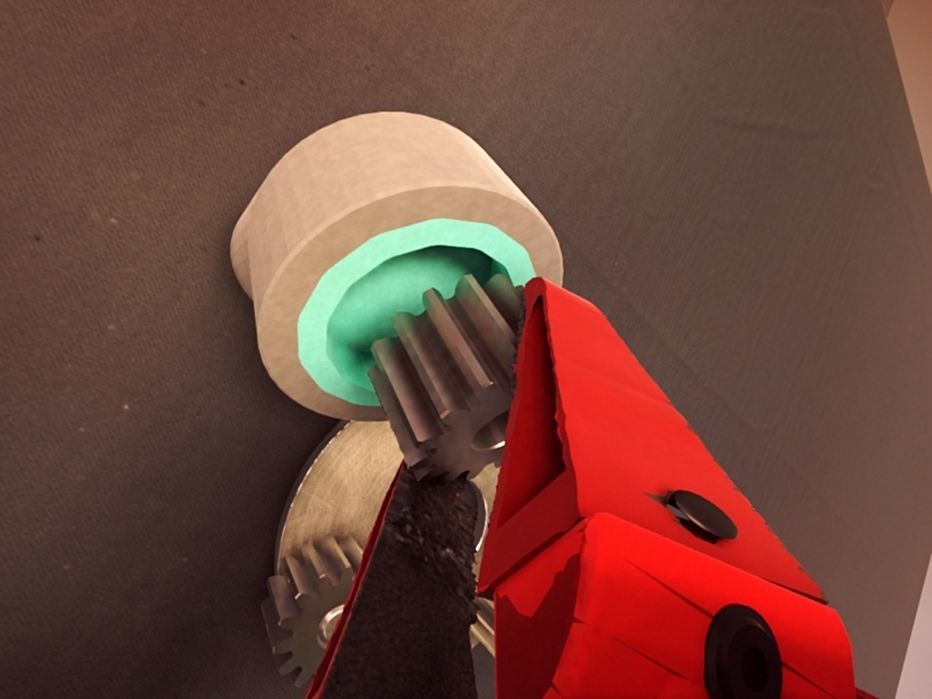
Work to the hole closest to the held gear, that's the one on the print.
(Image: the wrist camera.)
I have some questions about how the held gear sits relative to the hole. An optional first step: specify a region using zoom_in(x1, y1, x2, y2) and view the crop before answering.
zoom_in(260, 100, 670, 510)
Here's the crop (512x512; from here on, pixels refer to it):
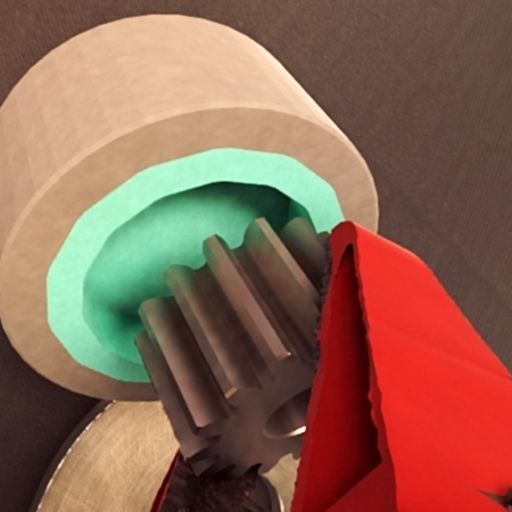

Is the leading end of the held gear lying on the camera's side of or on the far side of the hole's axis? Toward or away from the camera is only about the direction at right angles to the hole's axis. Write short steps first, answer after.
Leading end at [241, 303], hole at [208, 286]
Gap along the axis ≈ 6.5 mm
Pushed straight in, it lands at [229, 280]
Its miss has a component of 3.8 px away from the camera
Scale that way ≈ 3.39 px/mm
Offset = 3.8 / 3.39 = 1.1 mm
=> far side

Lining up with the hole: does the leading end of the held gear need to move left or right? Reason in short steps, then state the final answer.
Leading end at [241, 303], hole at [208, 286]
Gap along the axis ≈ 6.5 mm
Pushed straight in, it lands at [229, 280]
Its miss has a component of 21.8 px right
Scale that way ≈ 5.07 px/mm
Offset = 21.8 / 5.07 = 4.3 mm
=> left

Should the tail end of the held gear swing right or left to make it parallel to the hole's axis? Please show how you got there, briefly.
Leading end at [241, 303]
20 mm back along its center line: [290, 386]
If it were straight, that would be at [281, 385]
The difference has a component of 8.0 px right
At about 5.87 px/mm, that's 8.0 / 5.87 = 1.4 mm
Its tail end leans asin(1.4 / 20) = 4° that way, so its leading end points left
=> left

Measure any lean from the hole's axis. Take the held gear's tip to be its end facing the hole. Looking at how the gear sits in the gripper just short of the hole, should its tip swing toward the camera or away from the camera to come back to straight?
Its tip should swing 4° away from the camera.

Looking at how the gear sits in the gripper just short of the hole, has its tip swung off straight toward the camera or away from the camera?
Its tip has swung 4° toward the camera.
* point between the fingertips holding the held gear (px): [264, 331]
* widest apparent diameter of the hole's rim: 248 px
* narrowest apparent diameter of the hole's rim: 169 px
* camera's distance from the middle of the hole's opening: 10.8 cm
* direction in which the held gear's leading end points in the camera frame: [-0.44, -0.72, 0.54]
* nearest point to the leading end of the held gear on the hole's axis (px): [218, 309]
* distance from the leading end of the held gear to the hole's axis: 4.5 mm
